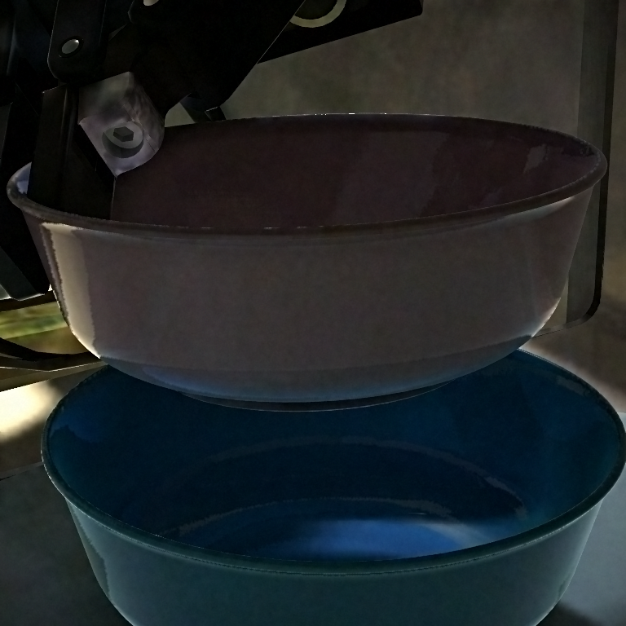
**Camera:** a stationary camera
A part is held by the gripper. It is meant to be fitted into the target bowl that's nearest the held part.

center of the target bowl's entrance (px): (332, 423)
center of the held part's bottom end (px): (314, 358)
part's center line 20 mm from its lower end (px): (310, 263)
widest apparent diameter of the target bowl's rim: 564 px
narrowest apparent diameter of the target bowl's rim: 235 px
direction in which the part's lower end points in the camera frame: [0.04, 0.96, 0.28]
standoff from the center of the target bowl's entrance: 11 mm
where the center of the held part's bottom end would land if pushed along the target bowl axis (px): (314, 407)

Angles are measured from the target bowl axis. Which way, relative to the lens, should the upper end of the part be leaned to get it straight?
Toward the lens

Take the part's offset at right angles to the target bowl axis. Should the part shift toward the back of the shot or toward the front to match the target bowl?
Toward the front

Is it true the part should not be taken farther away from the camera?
Yes

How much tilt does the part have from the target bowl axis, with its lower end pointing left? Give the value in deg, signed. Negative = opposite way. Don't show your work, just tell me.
-2

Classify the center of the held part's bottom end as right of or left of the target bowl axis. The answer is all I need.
left

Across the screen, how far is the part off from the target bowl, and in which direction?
4 mm to the left
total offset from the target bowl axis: 9 mm
